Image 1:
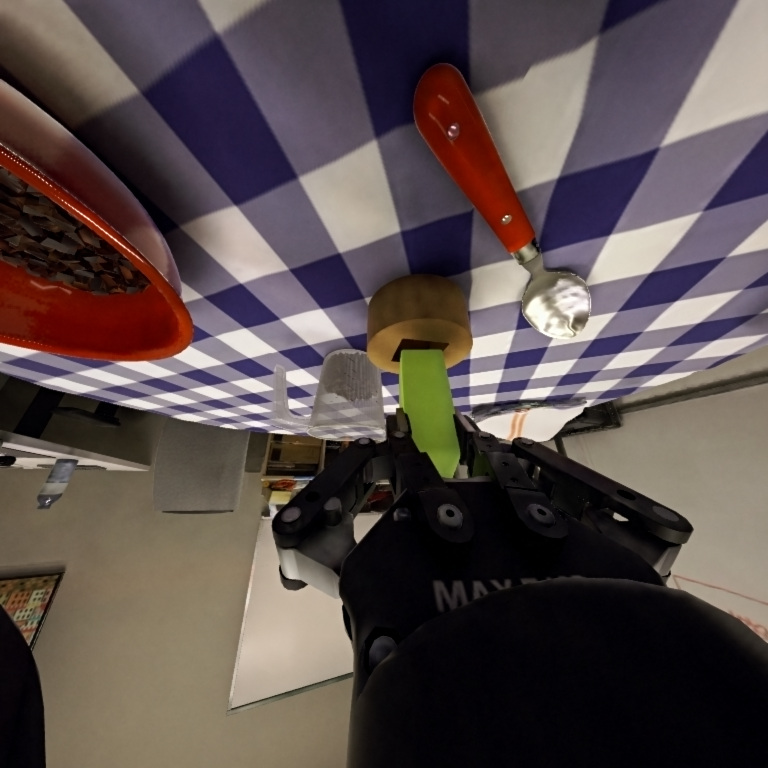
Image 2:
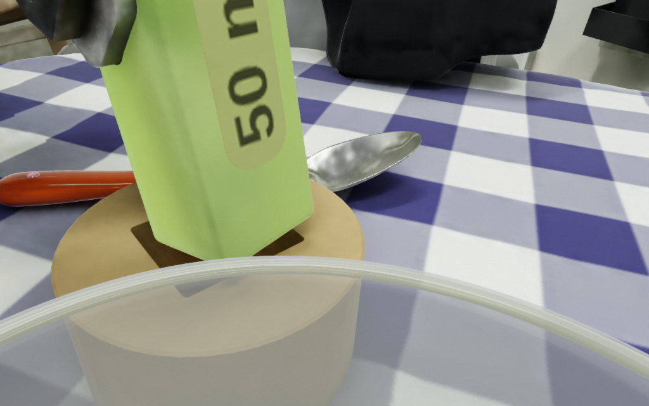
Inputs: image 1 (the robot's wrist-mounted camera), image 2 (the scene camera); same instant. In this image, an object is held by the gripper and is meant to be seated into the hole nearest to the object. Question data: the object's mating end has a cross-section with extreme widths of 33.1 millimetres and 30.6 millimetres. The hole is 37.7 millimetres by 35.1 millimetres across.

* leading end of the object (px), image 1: (419,360)
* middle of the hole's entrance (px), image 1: (418,352)
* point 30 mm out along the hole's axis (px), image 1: (421,387)
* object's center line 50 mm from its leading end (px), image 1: (425,414)
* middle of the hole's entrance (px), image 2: (217,233)
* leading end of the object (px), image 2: (237,231)
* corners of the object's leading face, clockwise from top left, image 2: (157,245), (242,198), (314,218), (230,276)
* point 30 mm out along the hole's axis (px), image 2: (207,135)
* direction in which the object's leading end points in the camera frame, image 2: [0.11, 0.89, 0.44]
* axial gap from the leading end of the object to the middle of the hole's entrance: 3.3 mm
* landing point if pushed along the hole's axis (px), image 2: (238,241)
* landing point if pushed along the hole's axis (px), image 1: (419,357)

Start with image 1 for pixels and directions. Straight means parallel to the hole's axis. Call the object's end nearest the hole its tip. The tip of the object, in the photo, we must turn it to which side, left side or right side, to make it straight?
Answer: right

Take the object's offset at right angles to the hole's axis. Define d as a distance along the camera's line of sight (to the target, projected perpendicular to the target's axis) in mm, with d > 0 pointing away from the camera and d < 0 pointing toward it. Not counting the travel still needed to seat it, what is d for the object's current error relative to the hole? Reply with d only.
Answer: 7.2

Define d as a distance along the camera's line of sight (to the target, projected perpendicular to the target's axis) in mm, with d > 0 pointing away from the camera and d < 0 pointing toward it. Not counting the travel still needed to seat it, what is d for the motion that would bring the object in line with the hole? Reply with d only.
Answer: -7.2

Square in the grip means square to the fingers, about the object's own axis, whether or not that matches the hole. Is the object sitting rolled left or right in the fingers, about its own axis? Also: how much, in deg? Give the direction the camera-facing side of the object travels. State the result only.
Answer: left, 1°

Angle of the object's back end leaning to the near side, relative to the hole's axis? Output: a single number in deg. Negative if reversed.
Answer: 11

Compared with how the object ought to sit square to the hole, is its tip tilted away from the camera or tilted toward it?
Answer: Away from the camera

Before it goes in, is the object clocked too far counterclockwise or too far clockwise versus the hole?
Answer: counterclockwise
